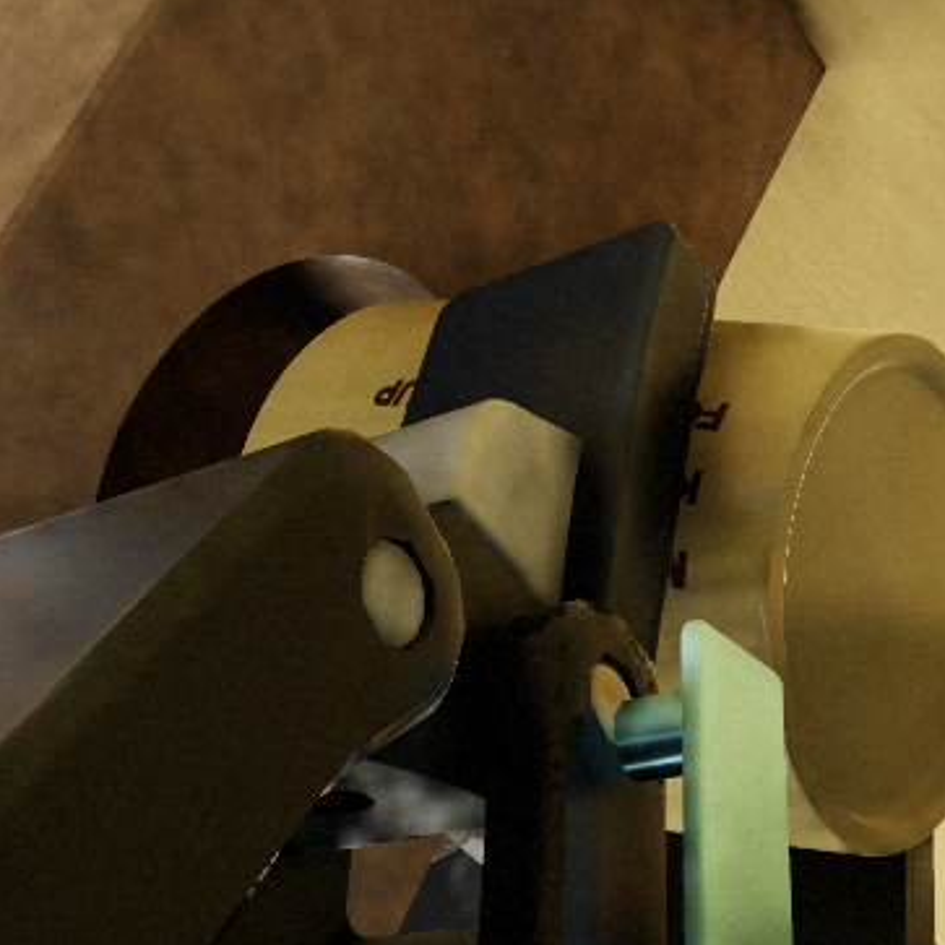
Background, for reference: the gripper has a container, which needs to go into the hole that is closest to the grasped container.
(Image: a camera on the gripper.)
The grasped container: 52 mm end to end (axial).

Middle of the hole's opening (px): (319, 530)
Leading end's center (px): (411, 545)
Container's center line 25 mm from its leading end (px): (617, 557)
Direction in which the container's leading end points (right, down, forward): [-0.71, 0.01, 0.70]
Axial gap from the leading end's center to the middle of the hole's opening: 6.6 mm
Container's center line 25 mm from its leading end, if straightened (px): (611, 607)
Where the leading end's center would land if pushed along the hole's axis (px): (365, 530)

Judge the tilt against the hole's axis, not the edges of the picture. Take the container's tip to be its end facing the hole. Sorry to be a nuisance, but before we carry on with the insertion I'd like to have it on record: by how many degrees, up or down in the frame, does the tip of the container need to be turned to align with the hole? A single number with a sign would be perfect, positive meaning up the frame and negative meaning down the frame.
+10°

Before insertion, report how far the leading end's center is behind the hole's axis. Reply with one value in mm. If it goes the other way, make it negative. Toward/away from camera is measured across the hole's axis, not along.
5.9

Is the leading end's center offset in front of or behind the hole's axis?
Behind
